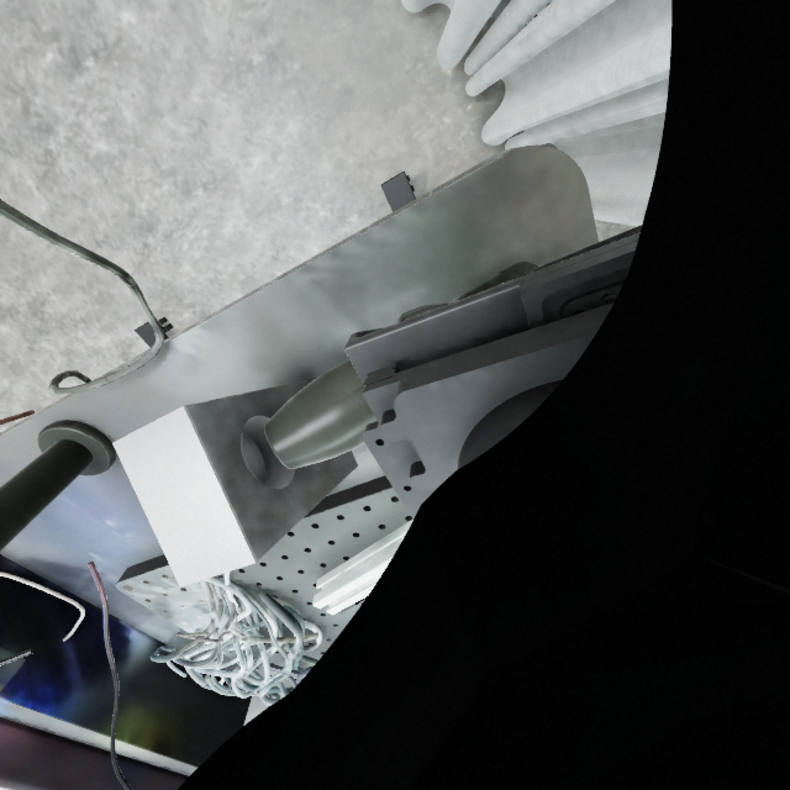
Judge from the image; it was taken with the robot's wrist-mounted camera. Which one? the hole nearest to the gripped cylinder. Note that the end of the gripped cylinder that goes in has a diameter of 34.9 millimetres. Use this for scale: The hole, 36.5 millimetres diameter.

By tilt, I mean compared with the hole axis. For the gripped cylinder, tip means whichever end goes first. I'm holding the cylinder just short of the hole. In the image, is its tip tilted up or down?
Down
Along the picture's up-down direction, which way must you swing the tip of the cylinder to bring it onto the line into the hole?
Upward
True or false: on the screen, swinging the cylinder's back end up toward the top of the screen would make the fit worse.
True
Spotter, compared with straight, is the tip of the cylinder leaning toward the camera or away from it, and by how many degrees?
Toward the camera, 23°
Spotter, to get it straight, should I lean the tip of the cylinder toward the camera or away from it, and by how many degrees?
Away from the camera, 23°
